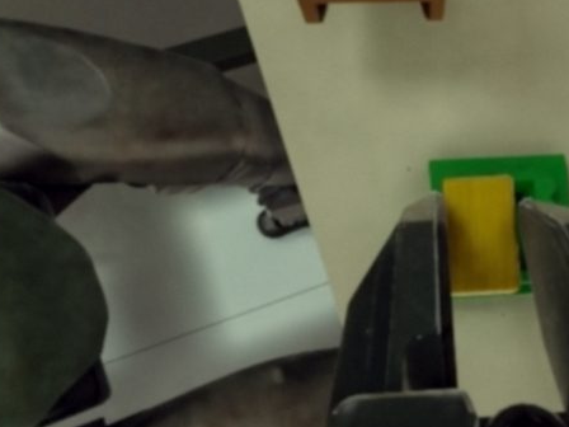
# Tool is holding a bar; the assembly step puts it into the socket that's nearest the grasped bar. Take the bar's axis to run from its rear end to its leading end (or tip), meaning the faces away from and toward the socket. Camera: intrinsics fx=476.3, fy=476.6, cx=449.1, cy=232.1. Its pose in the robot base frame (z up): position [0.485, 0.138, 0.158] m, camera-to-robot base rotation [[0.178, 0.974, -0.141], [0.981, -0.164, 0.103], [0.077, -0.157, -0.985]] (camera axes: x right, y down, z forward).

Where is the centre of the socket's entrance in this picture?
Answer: (509, 225)
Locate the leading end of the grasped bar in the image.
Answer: (477, 242)
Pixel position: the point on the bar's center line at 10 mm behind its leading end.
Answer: (479, 236)
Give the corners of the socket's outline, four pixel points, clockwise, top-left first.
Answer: (476, 182), (534, 179), (543, 270), (484, 273)
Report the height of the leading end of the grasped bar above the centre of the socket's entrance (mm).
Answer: 21.0
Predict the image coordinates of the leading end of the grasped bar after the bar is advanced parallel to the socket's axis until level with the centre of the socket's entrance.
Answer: (467, 252)
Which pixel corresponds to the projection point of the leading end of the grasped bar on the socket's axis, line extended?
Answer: (526, 211)
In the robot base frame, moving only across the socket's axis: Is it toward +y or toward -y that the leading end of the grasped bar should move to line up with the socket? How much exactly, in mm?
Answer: 13.9 mm +y
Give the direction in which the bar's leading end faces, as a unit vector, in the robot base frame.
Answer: [0.03, 0.08, -1.00]
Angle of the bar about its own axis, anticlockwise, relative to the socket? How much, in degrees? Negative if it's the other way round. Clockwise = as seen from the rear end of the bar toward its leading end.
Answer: -1
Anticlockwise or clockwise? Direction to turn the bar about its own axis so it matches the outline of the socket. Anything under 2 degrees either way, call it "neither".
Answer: neither
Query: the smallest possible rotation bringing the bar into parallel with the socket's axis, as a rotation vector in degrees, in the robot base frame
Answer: [-5, 2, 0]
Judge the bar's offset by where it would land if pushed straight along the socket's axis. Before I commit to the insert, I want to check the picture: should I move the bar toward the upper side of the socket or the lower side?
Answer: Move it toward the upper side in the picture.
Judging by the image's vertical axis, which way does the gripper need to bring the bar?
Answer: Up
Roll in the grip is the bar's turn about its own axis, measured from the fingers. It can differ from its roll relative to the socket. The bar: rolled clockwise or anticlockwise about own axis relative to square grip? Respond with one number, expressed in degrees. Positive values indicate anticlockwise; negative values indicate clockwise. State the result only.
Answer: 0
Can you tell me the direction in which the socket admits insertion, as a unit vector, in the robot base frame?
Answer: [0.00, 0.00, -1.00]
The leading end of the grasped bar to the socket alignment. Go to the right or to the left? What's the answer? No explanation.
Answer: right
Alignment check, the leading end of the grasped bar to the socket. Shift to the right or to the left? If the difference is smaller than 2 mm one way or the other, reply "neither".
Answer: right
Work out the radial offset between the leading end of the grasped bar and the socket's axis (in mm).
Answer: 15.1
